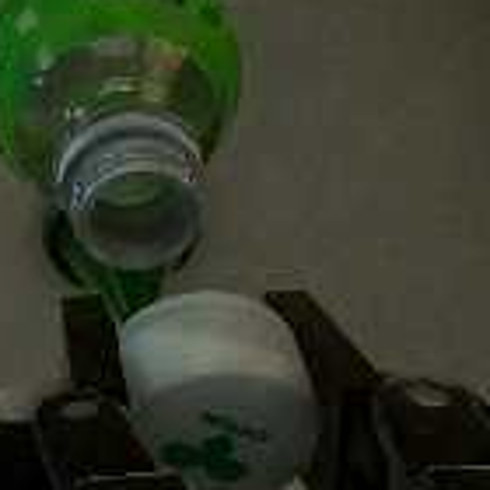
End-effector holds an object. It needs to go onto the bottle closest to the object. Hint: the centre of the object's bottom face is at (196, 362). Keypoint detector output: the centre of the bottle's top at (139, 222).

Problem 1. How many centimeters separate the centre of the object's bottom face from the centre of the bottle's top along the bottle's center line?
5.39 cm
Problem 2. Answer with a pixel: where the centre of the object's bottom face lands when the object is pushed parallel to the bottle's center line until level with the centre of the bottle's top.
(151, 172)
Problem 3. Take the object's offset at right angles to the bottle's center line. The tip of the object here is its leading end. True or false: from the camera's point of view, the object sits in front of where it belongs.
True
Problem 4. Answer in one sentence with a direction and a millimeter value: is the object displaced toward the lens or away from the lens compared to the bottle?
It is displaced 11.2 mm toward the lens.
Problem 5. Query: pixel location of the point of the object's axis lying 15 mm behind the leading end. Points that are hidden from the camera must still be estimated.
(214, 435)
